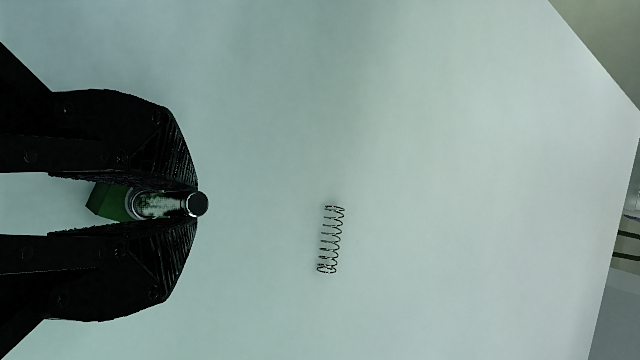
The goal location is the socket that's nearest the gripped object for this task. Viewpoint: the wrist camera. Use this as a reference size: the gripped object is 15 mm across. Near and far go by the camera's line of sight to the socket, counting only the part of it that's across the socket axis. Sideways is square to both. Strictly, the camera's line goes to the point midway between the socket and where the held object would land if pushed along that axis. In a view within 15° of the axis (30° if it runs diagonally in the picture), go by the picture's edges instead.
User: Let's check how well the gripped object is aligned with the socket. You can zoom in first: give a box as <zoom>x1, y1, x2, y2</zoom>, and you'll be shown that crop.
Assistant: <zoom>90, 150, 210, 270</zoom>
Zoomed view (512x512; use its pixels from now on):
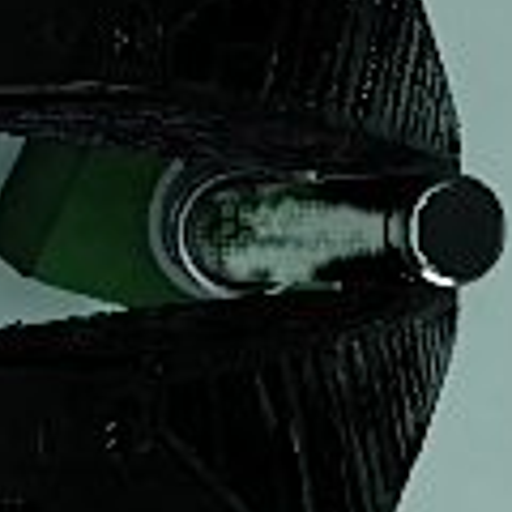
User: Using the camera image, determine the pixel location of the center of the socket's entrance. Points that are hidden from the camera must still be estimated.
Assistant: (241, 217)
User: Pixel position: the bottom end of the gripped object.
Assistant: (234, 233)
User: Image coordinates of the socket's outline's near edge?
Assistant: (173, 179)
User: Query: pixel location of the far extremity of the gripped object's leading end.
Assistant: (291, 263)
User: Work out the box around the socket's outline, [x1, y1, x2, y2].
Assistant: [160, 141, 318, 292]
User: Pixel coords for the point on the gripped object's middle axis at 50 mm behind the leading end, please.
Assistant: (423, 230)
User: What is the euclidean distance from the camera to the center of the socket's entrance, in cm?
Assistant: 23.7 cm
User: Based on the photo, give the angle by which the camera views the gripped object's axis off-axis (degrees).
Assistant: 19°
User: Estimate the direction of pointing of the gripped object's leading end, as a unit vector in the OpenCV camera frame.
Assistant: [-0.66, 0.05, 0.75]
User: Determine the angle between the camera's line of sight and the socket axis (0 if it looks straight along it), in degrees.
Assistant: 20°
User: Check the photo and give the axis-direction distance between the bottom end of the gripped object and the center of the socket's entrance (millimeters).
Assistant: 7.8 mm
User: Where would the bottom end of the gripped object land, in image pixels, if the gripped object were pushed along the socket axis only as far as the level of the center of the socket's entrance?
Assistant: (213, 221)
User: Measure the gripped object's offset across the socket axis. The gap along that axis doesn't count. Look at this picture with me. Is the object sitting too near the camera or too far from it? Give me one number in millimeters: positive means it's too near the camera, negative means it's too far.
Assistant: +2.5 mm
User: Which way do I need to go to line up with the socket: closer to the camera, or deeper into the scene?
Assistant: Deeper into the scene.
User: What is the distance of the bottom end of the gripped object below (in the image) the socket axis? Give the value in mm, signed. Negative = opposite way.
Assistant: 1.9
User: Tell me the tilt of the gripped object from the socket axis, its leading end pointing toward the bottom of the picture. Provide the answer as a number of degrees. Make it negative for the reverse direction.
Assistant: 10
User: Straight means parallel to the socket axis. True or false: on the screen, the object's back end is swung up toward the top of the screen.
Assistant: True
